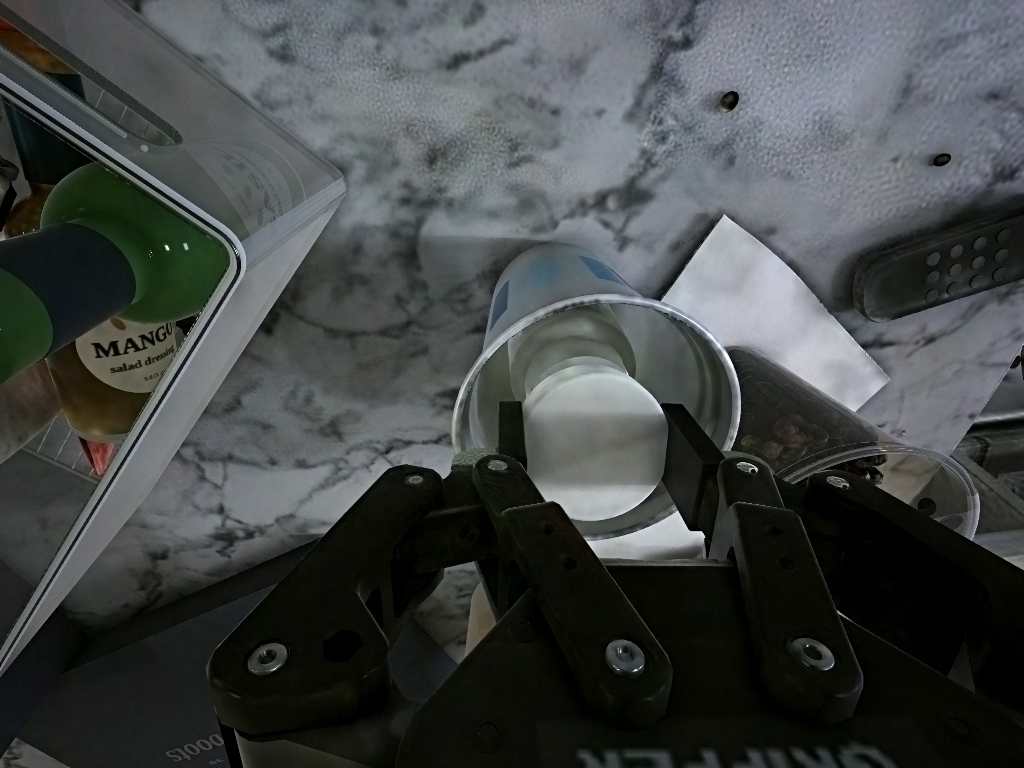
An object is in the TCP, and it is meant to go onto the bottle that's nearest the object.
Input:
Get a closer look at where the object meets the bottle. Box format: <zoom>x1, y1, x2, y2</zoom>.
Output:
<zoom>430, 310, 690, 570</zoom>
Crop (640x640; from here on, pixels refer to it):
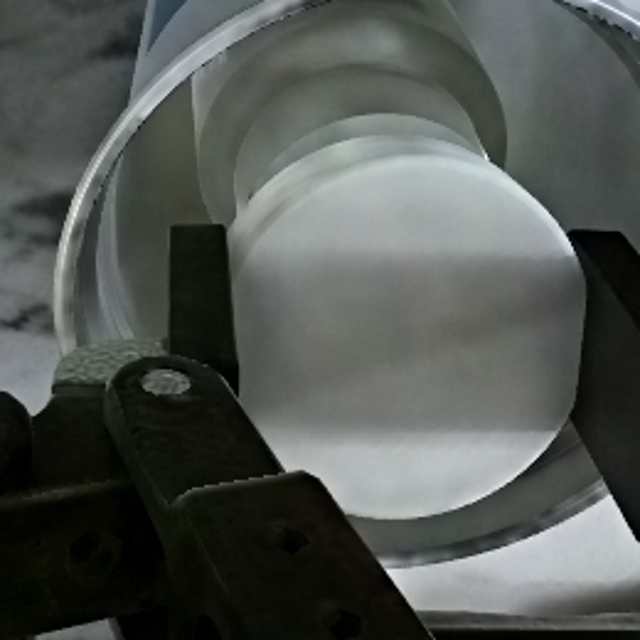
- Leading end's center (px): (385, 310)
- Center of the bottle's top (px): (372, 233)
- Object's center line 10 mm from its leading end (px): (400, 336)
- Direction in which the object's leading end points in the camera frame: [-0.05, -0.21, 0.98]
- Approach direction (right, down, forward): [-0.04, -0.49, 0.87]
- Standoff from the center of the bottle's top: 30 mm
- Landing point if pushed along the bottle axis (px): (352, 195)
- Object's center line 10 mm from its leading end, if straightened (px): (398, 357)

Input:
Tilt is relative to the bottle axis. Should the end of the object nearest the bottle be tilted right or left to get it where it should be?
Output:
right

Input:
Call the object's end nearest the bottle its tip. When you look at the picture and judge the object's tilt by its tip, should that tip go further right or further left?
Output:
The tip should go further right.

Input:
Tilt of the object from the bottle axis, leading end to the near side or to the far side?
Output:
Far side

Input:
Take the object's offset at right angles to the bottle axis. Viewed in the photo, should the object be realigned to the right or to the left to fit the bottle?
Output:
Right

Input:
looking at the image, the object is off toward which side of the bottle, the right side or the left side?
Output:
the left side

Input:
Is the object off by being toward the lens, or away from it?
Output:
Toward the lens, 7 mm.

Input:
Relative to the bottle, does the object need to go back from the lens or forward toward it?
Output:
Back from the lens, 7 mm.
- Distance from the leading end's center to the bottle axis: 8 mm
